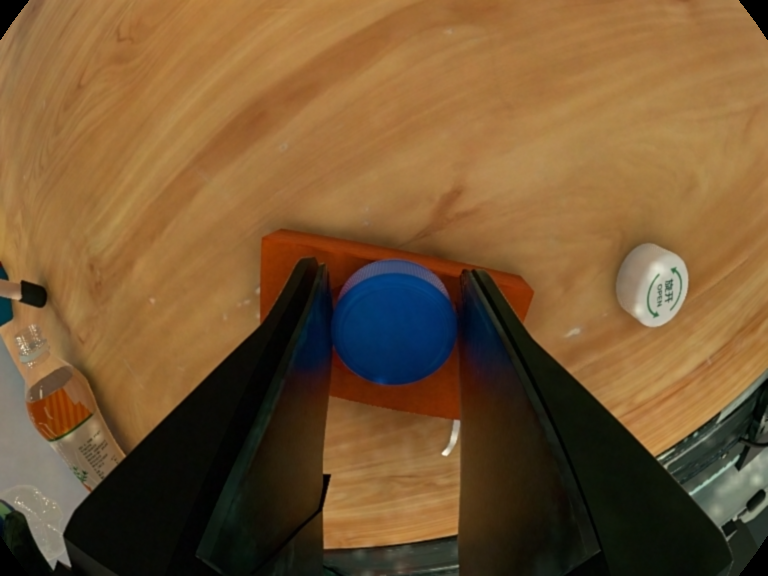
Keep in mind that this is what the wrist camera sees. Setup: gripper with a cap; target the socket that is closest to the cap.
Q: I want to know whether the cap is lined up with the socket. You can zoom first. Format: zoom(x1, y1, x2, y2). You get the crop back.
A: zoom(240, 170, 580, 510)
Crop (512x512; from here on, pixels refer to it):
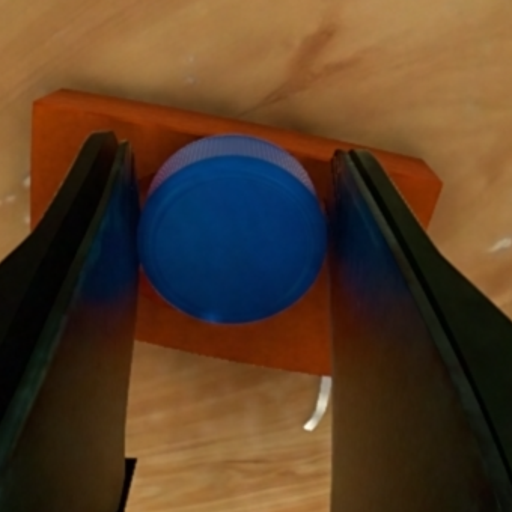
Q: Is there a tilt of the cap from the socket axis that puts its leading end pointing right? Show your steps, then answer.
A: Leading end at (231, 218)
10 mm back along its center line: (232, 246)
If it were straight, that would be at (226, 246)
The difference has a component of 5.4 px right
At about 6.41 px/mm, that's 5.4 / 6.41 = 0.8 mm
Its tail end leans asin(0.8 / 10) = 5° that way, so its leading end points left
Answer: no
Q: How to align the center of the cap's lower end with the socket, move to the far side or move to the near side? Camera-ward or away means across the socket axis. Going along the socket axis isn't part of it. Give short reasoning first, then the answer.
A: Leading end at (231, 218), socket at (187, 246)
Gap along the axis ≈ 14.3 mm
Pushed straight in, it lands at (237, 187)
Its miss has a component of 70.7 px to the near side
Scale that way ≈ 4.26 px/mm
Offset = 70.7 / 4.26 = 16.6 mm
Answer: far side
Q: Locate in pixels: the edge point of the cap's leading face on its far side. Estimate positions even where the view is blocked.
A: (210, 287)
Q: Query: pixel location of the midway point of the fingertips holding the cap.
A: (231, 231)
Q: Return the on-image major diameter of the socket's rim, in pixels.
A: 165 px
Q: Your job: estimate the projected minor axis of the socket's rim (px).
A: 141 px
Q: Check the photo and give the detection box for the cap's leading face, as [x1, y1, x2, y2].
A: [145, 134, 317, 289]
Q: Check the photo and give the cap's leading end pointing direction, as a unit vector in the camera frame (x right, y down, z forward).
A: [0.03, -0.35, 0.93]
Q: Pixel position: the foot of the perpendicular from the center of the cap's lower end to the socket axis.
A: (174, 282)
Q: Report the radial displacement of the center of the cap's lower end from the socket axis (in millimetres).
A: 18.0 mm
